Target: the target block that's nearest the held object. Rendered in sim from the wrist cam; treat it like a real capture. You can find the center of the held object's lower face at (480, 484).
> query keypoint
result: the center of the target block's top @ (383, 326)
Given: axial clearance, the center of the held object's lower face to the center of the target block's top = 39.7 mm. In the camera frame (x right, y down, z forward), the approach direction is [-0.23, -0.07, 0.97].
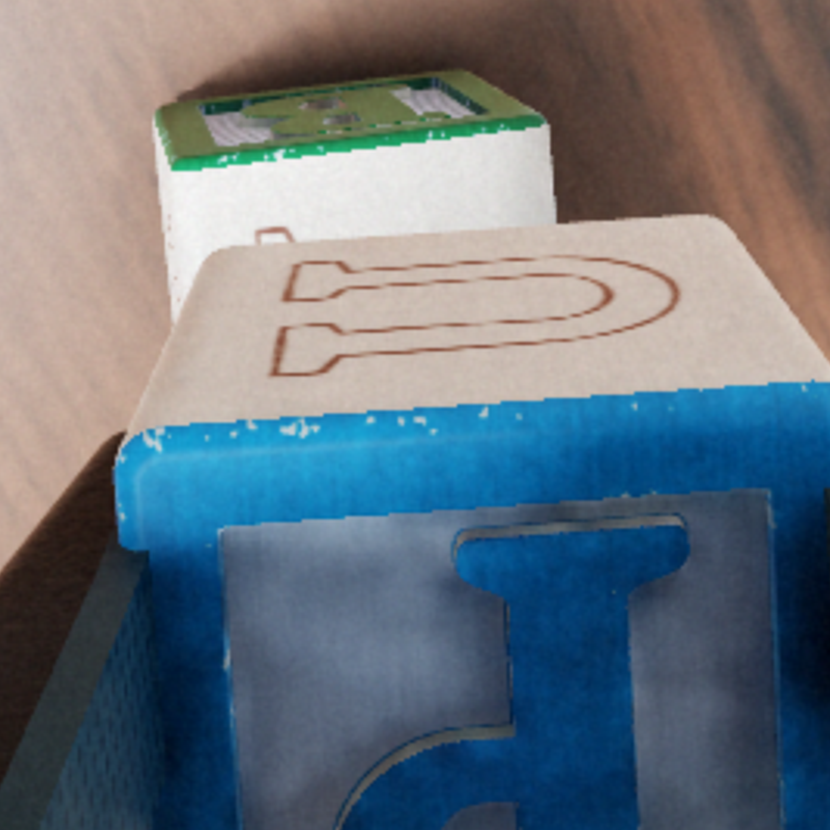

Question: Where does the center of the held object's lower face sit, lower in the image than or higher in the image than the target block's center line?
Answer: Higher

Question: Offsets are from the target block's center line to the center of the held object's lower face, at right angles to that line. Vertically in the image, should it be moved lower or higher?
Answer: Lower

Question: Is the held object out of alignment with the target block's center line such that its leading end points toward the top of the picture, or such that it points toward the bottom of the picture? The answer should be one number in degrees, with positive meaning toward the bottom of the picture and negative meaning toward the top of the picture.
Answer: -1

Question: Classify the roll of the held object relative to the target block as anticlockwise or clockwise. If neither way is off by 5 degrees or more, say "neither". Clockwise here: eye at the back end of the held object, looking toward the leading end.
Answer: neither

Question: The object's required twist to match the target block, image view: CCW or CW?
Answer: CCW

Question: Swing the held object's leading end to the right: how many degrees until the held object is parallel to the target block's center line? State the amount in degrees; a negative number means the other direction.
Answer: -11

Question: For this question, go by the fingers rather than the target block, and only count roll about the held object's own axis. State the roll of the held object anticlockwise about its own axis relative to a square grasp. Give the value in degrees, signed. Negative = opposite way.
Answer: -1

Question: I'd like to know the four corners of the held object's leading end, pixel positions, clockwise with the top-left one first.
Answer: (195, 242), (732, 207), (754, 716), (233, 757)

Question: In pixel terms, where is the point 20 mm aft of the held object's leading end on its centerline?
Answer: (498, 650)

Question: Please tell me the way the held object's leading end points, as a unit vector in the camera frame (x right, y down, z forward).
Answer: [-0.05, -0.10, 0.99]

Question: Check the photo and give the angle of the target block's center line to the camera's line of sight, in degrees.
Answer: 19

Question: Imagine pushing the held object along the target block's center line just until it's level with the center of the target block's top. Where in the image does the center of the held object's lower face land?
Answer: (366, 306)
